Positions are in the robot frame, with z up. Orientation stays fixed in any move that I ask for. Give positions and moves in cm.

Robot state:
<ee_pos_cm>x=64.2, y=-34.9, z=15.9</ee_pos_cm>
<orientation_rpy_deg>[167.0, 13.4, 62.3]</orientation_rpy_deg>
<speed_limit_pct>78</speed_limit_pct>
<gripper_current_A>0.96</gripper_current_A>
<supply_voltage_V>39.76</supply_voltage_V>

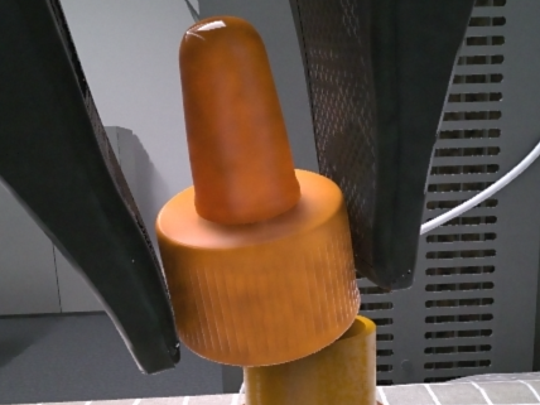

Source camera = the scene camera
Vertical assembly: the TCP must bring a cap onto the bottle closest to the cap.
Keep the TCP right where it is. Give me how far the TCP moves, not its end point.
x=0.0, y=0.0, z=0.0
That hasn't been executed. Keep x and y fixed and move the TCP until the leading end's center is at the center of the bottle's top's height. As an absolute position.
x=64.2, y=-34.9, z=15.3
